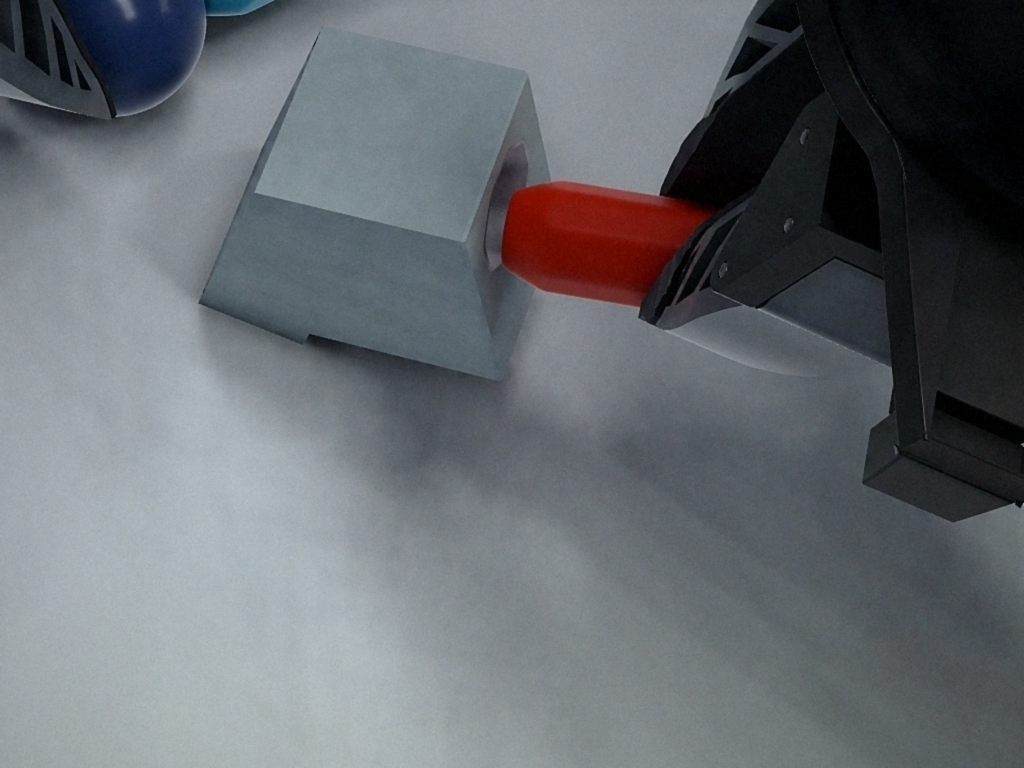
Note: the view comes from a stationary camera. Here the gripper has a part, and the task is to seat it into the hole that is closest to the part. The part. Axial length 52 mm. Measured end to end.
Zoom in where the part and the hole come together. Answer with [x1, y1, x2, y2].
[400, 60, 750, 410]
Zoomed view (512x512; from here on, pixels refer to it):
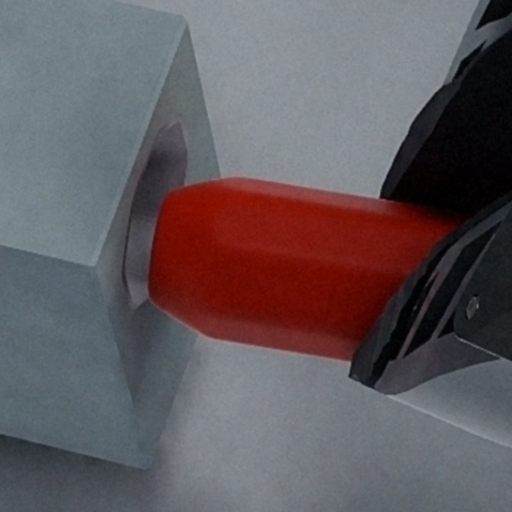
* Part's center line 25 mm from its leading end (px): (370, 281)

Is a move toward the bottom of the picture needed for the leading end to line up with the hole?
No

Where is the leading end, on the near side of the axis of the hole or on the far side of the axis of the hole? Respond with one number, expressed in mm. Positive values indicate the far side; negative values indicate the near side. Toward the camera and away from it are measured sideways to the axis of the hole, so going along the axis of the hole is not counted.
-2

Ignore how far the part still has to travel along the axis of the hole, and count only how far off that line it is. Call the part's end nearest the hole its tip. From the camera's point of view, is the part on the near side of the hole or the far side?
The near side.

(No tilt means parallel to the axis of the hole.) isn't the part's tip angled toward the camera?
yes

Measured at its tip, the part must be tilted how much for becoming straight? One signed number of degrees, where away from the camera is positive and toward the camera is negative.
+7°
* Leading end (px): (158, 246)

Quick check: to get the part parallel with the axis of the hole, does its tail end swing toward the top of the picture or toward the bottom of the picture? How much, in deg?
Down, 4°

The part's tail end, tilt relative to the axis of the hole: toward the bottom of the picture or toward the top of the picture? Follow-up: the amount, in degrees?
Up, 4°
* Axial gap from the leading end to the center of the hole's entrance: 2 mm
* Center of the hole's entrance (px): (156, 211)
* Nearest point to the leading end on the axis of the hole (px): (170, 215)
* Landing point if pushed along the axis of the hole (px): (144, 243)
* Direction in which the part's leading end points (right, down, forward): [-0.98, -0.17, 0.12]
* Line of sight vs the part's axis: 83°
